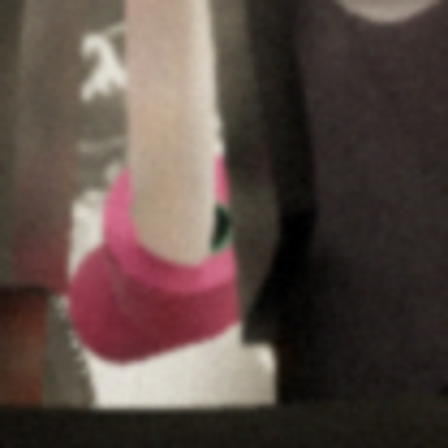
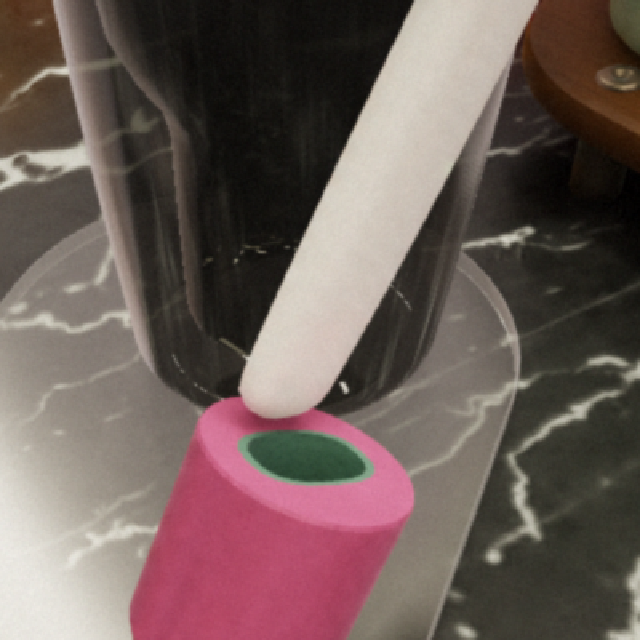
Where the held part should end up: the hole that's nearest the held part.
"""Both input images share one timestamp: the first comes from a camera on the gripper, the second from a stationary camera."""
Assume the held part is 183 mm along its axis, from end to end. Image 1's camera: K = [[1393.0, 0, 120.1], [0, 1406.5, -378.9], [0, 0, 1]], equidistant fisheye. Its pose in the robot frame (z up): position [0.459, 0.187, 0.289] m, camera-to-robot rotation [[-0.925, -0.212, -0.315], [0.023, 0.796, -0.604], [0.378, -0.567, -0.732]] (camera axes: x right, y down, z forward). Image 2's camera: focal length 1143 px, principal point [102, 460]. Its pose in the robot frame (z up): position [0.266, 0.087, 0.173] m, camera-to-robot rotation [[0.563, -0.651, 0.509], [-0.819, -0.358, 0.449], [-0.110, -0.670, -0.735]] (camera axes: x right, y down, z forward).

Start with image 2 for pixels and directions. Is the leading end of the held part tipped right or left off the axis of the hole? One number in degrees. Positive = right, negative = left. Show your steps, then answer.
Leading end at [269, 415]
50 mm back along its center line: [458, 36]
If it were straight, that would be at [430, 22]
The difference has a component of 31.1 px right
At about 9.57 px/mm, that's 31.1 / 9.57 = 3.2 mm
Its rear end leans asin(3.2 / 50) = 4° that way, so its leading end points left
Answer: -4
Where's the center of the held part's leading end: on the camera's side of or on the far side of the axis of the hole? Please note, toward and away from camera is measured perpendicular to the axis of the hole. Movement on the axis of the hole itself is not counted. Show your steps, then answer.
Image 2: leading end at [269, 415], hole at [307, 456]
Image 1: leading end at [173, 253], hole at [183, 218]
Let g be the gap along the axis, d the offset away from image 2's camera, and s the offset to the right in image 2
s ≈ -6.4 mm
In image 2 it looks 3.0 mm out along the axis: 0.89 g + 0.46 d + 0.01 s = 3.0
In image 1 it looks -2.0 mm across the axis (right is positive): -0.96 d - 0.28 s = -2.0
Solving: g = 1.4 mm, d = 4.0 mm
Answer: Far side
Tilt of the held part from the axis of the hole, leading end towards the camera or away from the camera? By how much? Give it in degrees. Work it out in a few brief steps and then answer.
If it were straight, the held part would be seen about 64° from end-on
It's seen about 62° from end-on
Its rear end leans 64 - 62 = 2° towards the camera, so its leading end points away from the camera
Answer: 2 degrees away
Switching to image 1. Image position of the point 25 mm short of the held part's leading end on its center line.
[172, 188]
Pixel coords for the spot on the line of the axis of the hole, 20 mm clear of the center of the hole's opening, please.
[181, 173]
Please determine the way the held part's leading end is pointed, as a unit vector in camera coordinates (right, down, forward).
[0.04, 0.77, 0.64]
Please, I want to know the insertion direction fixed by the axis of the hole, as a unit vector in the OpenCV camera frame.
[0.05, 0.72, 0.69]
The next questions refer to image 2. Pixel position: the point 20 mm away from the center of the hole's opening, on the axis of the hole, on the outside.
[368, 317]
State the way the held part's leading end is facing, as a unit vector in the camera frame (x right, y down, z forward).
[-0.31, 0.77, 0.55]
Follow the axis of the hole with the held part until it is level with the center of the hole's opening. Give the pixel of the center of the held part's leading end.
[265, 424]
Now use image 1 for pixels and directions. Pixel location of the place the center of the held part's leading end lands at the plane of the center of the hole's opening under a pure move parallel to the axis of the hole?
[173, 256]
